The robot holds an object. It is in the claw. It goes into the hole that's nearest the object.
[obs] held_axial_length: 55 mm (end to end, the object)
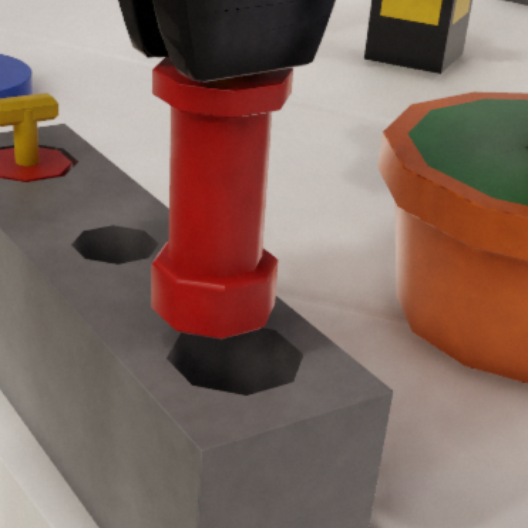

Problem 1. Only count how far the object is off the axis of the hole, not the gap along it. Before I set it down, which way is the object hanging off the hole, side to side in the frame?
Left
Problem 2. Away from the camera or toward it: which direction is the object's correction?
Toward the camera.
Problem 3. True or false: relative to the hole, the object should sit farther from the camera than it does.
False
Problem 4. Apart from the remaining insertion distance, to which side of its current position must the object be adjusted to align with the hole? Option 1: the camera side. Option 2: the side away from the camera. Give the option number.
1
